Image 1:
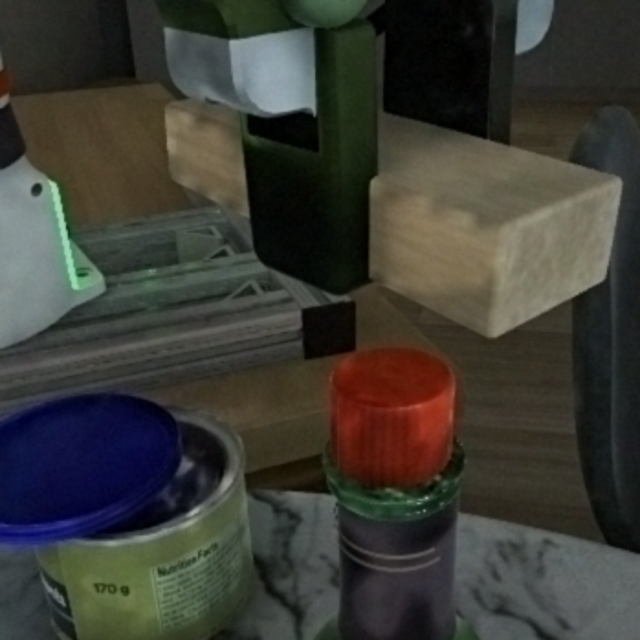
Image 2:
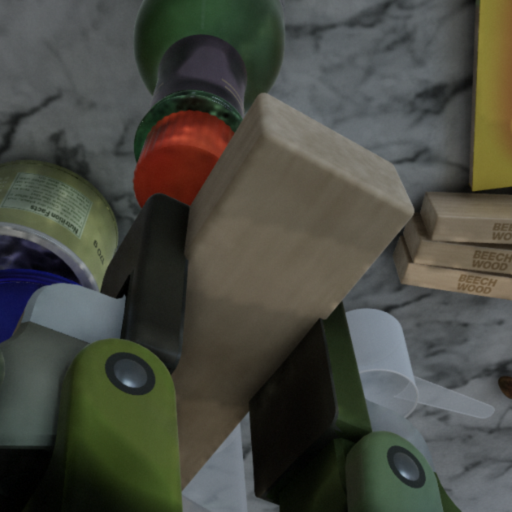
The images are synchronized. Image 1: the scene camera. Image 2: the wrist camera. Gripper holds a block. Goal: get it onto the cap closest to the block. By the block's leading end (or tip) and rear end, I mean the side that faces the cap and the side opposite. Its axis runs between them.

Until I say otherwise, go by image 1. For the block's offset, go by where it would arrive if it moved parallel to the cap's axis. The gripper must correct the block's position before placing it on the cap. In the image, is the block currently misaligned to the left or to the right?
To the left
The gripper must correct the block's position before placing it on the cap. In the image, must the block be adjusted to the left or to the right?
To the right
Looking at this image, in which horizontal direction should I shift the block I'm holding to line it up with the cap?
To the right.
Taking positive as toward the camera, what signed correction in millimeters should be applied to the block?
-6.0 mm
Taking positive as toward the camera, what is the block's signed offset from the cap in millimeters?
+6.0 mm
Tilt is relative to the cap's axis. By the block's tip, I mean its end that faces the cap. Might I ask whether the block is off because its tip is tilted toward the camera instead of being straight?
No
